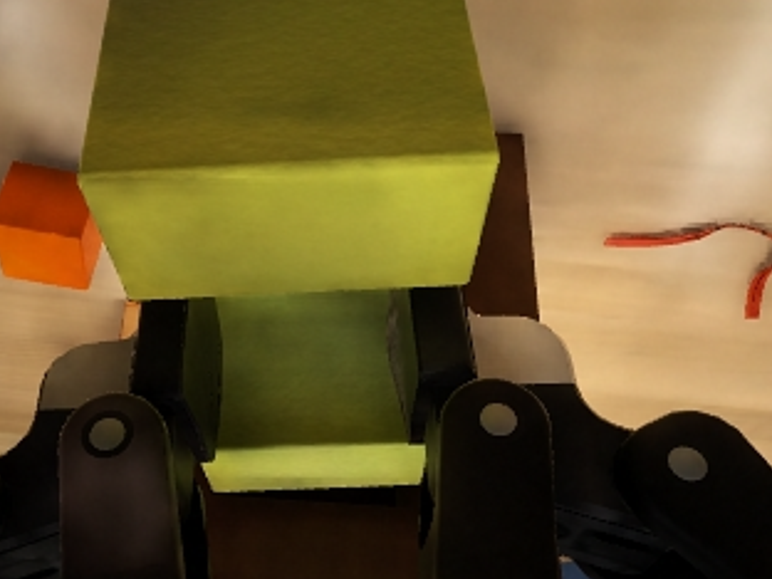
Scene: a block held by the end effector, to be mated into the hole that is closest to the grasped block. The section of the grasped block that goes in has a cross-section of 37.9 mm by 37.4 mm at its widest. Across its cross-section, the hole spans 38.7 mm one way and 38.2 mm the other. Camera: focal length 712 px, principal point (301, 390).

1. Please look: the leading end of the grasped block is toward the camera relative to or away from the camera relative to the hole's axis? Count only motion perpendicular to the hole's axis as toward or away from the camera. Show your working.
Leading end at (313, 397), hole at (314, 411)
Gap along the axis ≈ 9.8 mm
Pushed straight in, it lands at (315, 420)
Its miss has a component of 9.0 px toward the camera
Scale that way ≈ 4.36 px/mm
Offset = 9.0 / 4.36 = 2.1 mm
Final answer: Toward
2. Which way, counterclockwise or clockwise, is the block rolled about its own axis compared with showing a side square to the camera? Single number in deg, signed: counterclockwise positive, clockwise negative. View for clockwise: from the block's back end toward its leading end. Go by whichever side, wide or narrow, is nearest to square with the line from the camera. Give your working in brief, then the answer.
Across its leading end, its midline runs from (216, 402) to (411, 393)
Square to the camera, that would run from (216, 406) to (410, 388)
So it's rolled about 3° clockwise
Final answer: -3
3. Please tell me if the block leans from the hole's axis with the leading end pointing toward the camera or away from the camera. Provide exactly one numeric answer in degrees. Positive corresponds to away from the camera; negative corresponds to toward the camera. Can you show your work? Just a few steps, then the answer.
If it were straight, the block would be seen about 28° from end-on
It's seen about 29° from end-on
Its back end leans 29 - 28 = 1° away from the camera, so its leading end points toward the camera
Final answer: -1
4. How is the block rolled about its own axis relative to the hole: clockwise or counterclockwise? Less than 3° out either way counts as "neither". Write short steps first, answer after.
Across its leading end, its midline runs from (216, 402) to (411, 393)
Matched to the hole, that would run from (217, 392) to (411, 402)
So it's rolled about 6° counterclockwise
Final answer: Counterclockwise
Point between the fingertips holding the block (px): (301, 209)
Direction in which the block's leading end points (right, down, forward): [0.06, 0.49, 0.87]
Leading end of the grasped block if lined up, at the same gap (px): (312, 388)
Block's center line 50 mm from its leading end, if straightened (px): (299, 215)
